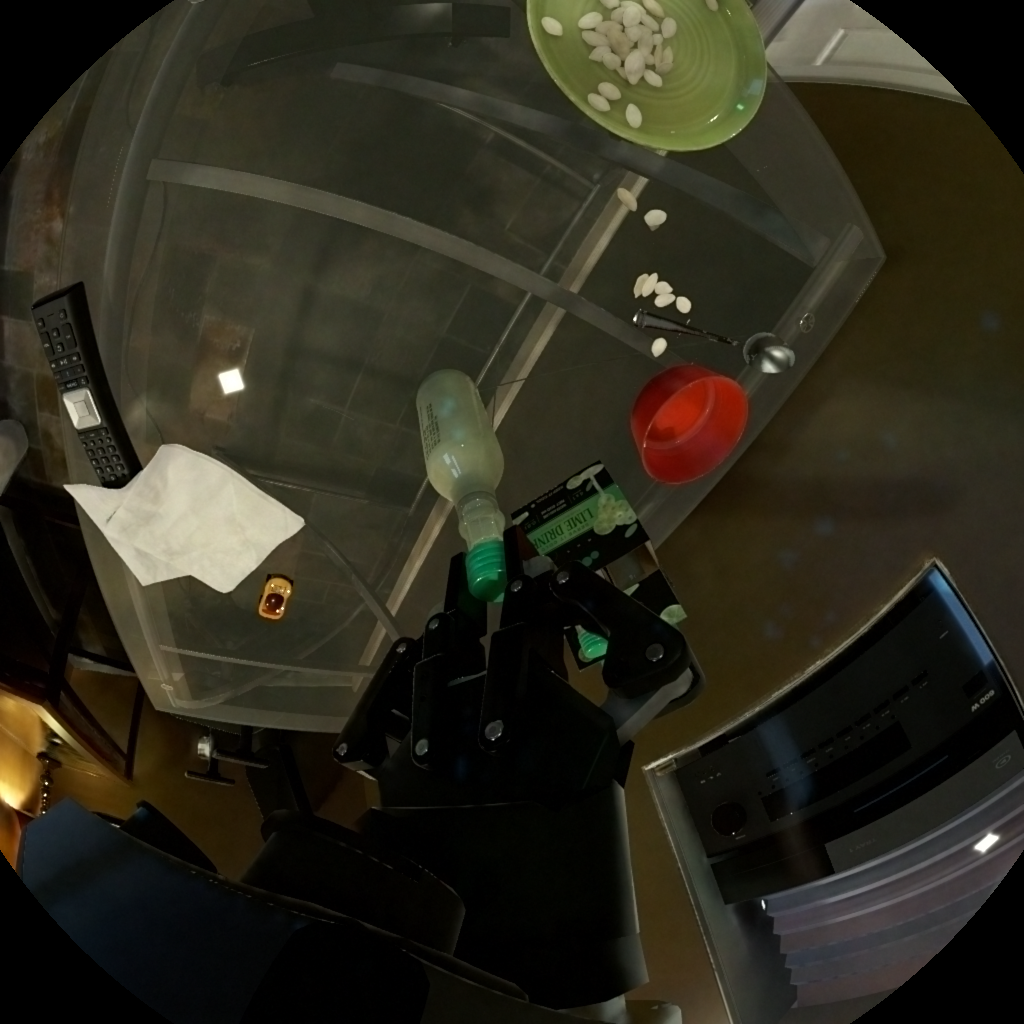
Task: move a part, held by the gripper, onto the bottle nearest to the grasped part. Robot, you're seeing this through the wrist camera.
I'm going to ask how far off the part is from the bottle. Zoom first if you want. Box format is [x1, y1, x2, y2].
[430, 480, 570, 620]
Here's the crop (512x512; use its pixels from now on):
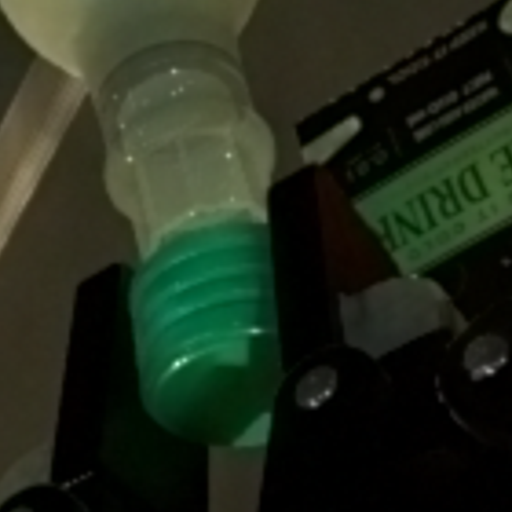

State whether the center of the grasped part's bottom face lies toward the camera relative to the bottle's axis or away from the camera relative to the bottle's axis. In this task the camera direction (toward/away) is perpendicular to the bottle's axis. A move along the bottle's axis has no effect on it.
toward

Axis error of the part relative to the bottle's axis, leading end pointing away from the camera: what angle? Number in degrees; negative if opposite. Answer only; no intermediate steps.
0

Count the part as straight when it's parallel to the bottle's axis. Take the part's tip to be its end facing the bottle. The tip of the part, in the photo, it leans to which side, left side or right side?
right

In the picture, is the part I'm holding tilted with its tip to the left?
No

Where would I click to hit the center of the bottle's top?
x=214, y=249

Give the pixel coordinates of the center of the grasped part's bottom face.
x=229, y=282

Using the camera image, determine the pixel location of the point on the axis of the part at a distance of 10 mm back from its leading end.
x=239, y=346

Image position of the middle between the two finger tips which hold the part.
x=235, y=271

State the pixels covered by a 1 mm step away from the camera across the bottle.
4.6

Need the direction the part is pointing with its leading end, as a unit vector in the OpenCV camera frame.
[-0.15, -0.71, 0.68]

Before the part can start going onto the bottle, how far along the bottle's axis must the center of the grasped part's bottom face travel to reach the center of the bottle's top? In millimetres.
14.8 mm

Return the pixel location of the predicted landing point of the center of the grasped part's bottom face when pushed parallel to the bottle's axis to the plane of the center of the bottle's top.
x=205, y=197

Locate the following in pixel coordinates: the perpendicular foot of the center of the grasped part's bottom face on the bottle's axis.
x=237, y=333

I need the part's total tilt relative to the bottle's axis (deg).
6
